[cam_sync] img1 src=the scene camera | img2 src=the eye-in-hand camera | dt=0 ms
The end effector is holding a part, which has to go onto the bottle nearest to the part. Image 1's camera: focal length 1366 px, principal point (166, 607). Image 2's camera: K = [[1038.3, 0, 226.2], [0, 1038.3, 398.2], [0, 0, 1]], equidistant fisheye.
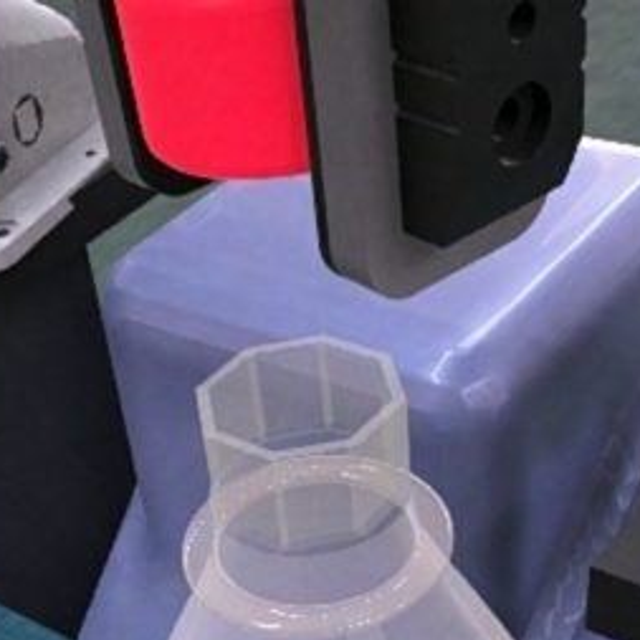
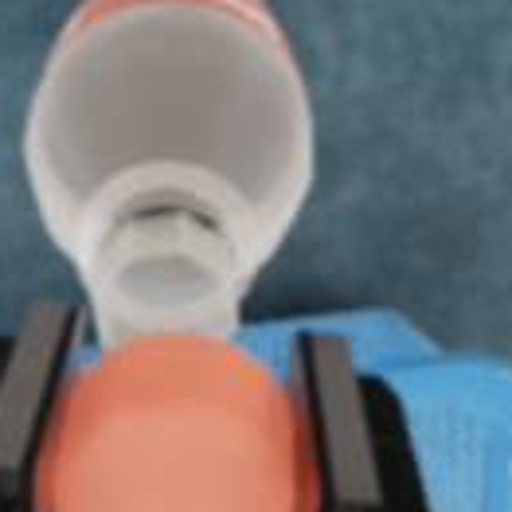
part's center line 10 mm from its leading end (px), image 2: (175, 469)
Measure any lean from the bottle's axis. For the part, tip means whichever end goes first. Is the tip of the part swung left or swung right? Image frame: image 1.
It's swung right.
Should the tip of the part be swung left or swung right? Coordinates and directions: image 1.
It should be swung left.
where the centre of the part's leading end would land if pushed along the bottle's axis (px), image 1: (322, 391)
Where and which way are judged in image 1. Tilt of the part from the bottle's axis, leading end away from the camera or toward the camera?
toward
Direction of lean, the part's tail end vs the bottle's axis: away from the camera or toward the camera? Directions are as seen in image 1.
away
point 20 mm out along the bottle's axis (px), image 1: (280, 231)
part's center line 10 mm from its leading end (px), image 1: (282, 11)
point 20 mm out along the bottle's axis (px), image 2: (165, 384)
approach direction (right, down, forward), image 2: [-0.05, -0.58, 0.81]
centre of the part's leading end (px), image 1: (297, 118)
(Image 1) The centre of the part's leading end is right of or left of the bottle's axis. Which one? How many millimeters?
2.8 mm right
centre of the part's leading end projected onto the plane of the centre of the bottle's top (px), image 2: (177, 301)
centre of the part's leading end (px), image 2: (179, 421)
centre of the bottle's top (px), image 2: (165, 312)
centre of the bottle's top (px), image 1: (298, 394)
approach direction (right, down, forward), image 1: [0.16, 0.72, 0.68]
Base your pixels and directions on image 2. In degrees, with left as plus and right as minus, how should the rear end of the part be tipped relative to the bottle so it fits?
-4°
